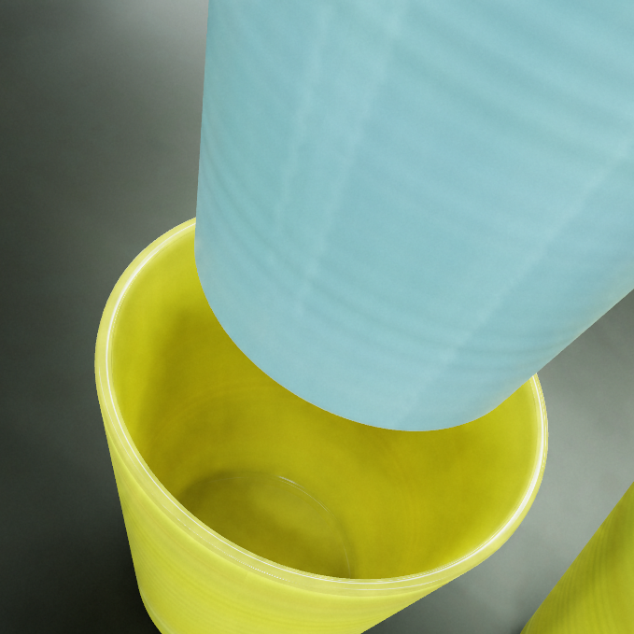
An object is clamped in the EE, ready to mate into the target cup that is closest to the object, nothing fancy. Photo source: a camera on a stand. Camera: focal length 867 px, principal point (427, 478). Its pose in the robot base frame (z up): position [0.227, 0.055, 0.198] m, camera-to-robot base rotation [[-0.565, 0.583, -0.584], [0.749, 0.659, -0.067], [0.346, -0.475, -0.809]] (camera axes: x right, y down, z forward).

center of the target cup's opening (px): (342, 375)
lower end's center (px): (369, 291)
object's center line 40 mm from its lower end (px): (482, 69)
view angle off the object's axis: 49°
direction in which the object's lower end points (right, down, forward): [-0.40, 0.52, 0.76]
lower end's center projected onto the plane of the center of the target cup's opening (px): (343, 348)
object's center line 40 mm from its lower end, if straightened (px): (465, 75)

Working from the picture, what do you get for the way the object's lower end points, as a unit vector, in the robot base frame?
[0.08, -0.01, -1.00]

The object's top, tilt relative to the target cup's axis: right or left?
right

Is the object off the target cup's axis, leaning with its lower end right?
no

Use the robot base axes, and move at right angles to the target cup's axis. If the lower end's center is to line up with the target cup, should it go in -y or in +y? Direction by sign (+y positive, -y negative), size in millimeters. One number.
4

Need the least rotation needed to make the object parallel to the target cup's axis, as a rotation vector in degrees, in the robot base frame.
[0, 5, 0]

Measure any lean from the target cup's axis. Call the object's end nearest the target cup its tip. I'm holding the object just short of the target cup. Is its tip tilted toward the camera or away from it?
Toward the camera.

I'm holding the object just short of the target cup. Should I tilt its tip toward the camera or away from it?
Away from the camera.

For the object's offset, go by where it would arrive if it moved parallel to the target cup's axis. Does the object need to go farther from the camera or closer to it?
Closer to the camera, by 6 mm.
